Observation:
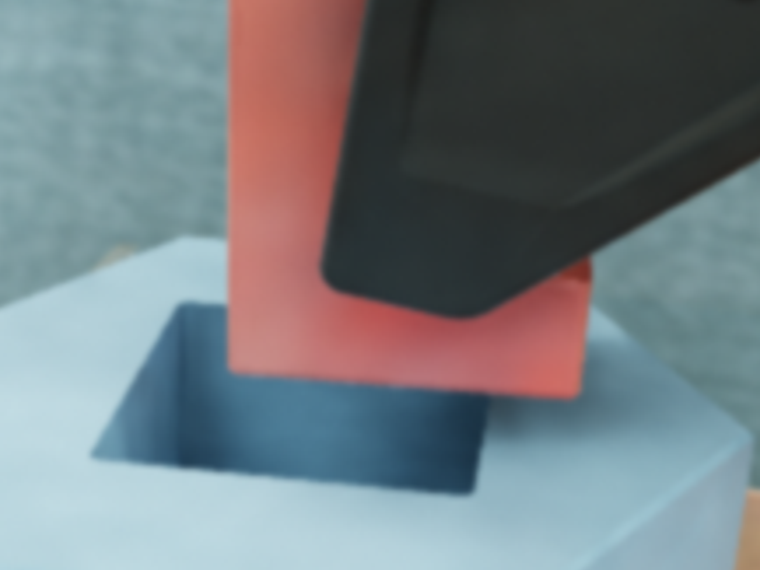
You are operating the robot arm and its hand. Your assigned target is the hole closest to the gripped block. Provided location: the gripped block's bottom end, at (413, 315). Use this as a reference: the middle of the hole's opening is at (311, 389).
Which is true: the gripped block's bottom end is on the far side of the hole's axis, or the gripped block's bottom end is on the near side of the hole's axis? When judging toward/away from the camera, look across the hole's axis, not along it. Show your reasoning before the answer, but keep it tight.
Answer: Leading end at (413, 315), hole at (311, 389)
Gap along the axis ≈ 5.8 mm
Pushed straight in, it lands at (410, 377)
Its miss has a component of 15.3 px to the far side
Scale that way ≈ 5.14 px/mm
Offset = 15.3 / 5.14 = 3.0 mm
=> far side
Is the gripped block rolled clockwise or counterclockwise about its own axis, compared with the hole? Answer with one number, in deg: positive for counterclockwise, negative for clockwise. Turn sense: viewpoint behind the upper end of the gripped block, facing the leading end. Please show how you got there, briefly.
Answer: Across its leading end, its midline runs from (252, 303) to (575, 327)
Matched to the hole, that would run from (253, 300) to (575, 331)
So it's rolled about 3° counterclockwise
=> 3
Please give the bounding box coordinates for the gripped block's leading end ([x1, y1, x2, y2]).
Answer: [225, 241, 579, 404]
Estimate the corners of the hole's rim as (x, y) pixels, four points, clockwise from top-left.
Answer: (179, 300), (502, 329), (473, 497), (86, 459)
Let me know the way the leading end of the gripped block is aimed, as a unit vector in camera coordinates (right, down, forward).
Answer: [-0.05, 0.88, 0.48]
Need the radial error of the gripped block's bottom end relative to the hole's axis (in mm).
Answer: 8.9 mm
